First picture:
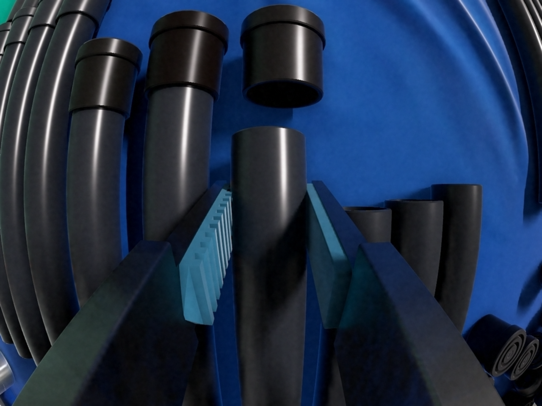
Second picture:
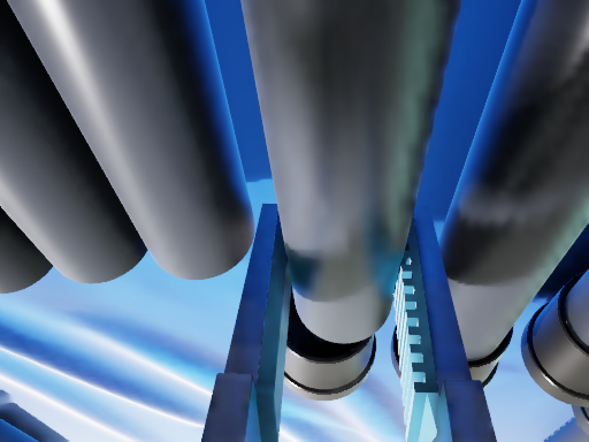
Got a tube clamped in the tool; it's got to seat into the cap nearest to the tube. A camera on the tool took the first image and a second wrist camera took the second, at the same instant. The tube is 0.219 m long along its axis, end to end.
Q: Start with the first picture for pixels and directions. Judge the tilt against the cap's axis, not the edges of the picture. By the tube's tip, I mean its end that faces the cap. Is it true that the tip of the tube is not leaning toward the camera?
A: Yes

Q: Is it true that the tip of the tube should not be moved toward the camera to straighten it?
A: No

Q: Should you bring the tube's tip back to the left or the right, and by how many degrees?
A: The right, 2°

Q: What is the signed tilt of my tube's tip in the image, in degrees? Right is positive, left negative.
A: -2°

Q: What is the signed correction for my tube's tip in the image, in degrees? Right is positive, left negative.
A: 2°

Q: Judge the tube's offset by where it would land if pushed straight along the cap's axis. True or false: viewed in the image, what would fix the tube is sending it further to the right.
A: True

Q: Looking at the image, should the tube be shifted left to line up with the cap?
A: No

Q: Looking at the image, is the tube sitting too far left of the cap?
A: Yes

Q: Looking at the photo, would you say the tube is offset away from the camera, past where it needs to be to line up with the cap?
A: No

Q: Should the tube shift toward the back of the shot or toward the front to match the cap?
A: Toward the back
